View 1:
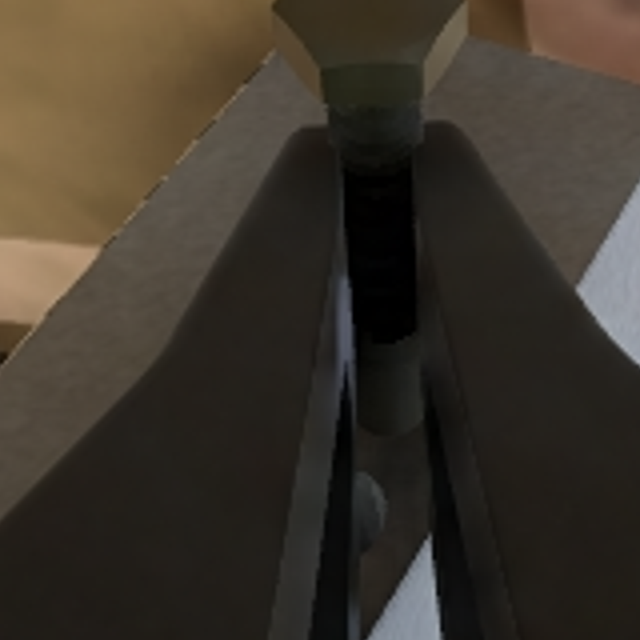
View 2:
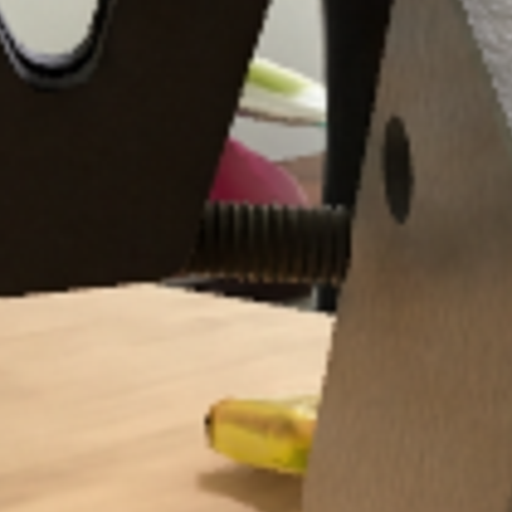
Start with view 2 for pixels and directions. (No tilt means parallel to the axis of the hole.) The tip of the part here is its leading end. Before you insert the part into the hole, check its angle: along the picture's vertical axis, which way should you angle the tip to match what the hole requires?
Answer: Up
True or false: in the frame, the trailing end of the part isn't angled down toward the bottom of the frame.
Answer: True
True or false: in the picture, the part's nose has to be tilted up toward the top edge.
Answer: True
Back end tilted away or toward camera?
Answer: away
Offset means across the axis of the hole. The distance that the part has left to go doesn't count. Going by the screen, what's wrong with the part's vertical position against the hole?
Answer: It's low
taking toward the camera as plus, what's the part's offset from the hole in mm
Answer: -6.1 mm
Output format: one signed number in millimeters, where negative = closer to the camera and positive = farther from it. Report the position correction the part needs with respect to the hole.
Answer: -6.1
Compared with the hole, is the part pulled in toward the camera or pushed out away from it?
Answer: Pushed out
